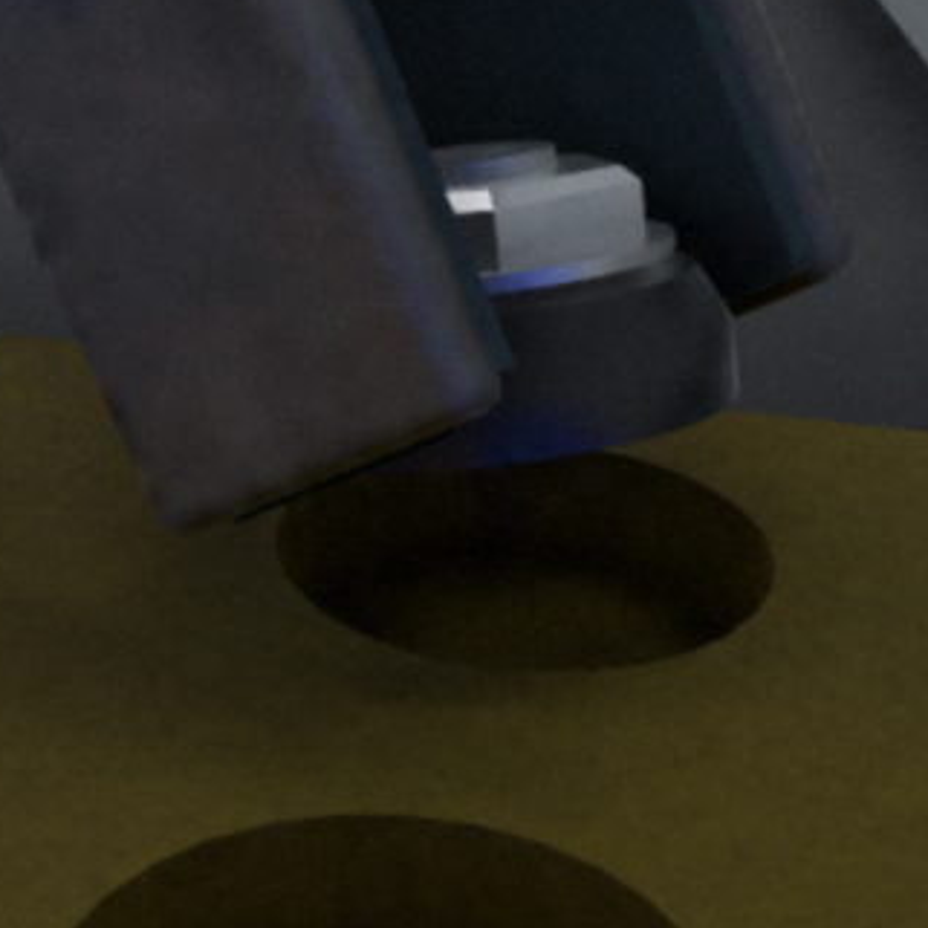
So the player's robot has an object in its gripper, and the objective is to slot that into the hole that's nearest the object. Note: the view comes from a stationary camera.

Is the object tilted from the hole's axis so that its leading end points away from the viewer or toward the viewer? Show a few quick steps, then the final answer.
If it were straight, the object would be seen about 66° from end-on
It's seen about 79° from end-on
Its top leans 79 - 66 = 13° away from the viewer, so its leading end points toward the viewer
Final answer: Toward
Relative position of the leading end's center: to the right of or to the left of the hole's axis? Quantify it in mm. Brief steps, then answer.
Leading end at (482, 412), hole at (524, 544)
Gap along the axis ≈ 10.5 mm
Pushed straight in, it lands at (472, 572)
Its miss has a component of 49.5 px to the left
Scale that way ≈ 16.46 px/mm
Offset = 49.5 / 16.46 = 3.0 mm
Final answer: Left, 3.0 mm
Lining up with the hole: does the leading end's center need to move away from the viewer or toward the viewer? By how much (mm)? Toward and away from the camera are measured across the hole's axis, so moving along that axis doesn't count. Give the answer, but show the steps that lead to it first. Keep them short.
Leading end at (482, 412), hole at (524, 544)
Gap along the axis ≈ 10.5 mm
Pushed straight in, it lands at (472, 572)
Its miss has a component of 30.6 px toward the viewer
Scale that way ≈ 7.65 px/mm
Offset = 30.6 / 7.65 = 4.0 mm
Final answer: Away, 4.0 mm
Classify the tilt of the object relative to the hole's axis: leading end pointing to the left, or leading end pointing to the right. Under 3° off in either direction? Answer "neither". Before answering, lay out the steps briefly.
Leading end at (482, 412)
10 mm back along its center line: (464, 242)
If it were straight, that would be at (491, 251)
The difference has a component of 28.0 px to the left
At about 17.58 px/mm, that's 28.0 / 17.58 = 1.6 mm
Its top leans asin(1.6 / 10) = 9° that way, so its leading end points to the right
Final answer: Right
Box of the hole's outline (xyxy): [276, 439, 773, 671]
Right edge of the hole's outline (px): (775, 560)
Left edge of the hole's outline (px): (276, 528)
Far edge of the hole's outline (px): (528, 440)
